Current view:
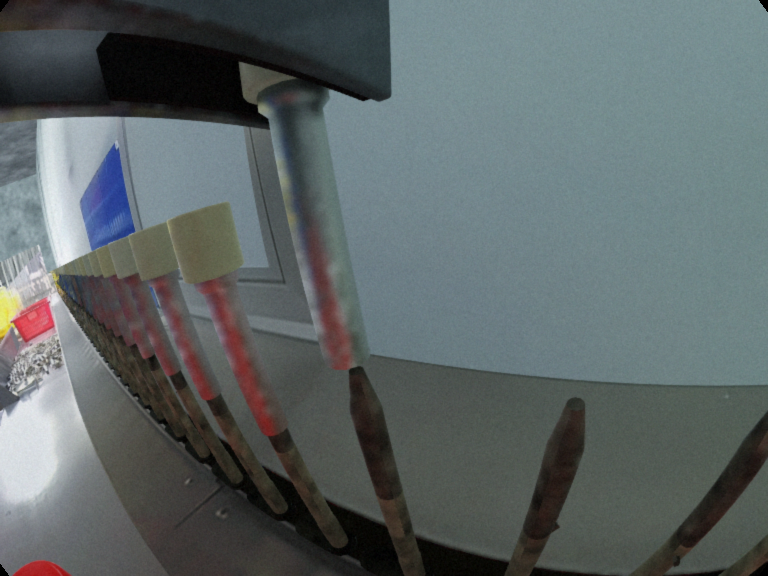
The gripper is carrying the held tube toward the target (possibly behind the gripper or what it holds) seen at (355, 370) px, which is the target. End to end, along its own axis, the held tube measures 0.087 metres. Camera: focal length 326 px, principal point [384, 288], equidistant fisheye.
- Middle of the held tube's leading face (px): [347, 356]
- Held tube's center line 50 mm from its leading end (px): [303, 155]
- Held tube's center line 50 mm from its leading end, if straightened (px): [302, 155]
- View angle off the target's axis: 57°
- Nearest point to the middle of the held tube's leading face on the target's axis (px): [354, 364]
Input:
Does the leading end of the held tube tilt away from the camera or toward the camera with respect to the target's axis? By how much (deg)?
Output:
0°
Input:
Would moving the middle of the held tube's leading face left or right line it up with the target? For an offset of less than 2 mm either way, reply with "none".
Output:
none
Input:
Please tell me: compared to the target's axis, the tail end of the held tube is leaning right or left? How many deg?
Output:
0°
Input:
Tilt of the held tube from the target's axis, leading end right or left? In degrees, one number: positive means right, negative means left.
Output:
0
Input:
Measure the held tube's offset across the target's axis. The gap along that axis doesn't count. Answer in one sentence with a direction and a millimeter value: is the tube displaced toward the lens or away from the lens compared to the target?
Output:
It is displaced 5 mm away from the lens.
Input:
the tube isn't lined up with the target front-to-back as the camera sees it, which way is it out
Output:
back, away from the camera
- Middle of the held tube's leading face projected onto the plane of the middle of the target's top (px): [348, 362]
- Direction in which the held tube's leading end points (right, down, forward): [0.16, 0.93, 0.33]
